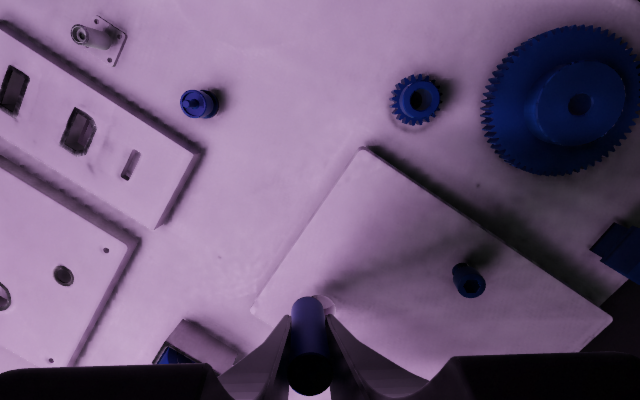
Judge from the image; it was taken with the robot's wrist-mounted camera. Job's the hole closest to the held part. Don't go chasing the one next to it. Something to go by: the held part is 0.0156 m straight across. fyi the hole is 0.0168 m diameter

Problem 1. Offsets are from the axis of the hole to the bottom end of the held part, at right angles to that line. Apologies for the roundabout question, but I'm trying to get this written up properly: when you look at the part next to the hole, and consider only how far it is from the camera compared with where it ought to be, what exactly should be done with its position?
Move it farther from the camera
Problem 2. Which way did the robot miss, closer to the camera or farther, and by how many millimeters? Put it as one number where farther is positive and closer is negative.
-7.6 mm
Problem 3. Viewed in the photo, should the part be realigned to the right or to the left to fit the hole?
Right
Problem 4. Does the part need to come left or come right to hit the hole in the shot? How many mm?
Right, 5.6 mm
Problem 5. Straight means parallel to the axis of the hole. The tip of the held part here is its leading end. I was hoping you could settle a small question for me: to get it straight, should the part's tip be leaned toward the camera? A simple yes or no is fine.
Yes
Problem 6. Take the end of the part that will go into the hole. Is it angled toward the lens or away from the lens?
Away from the lens
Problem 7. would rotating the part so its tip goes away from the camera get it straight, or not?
no
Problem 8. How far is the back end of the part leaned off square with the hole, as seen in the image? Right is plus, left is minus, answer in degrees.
7°
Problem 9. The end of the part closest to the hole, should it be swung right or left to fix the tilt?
It should be swung right.
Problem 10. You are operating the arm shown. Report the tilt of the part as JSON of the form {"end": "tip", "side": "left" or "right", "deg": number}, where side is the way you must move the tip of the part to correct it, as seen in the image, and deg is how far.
{"end": "tip", "side": "right", "deg": 7}
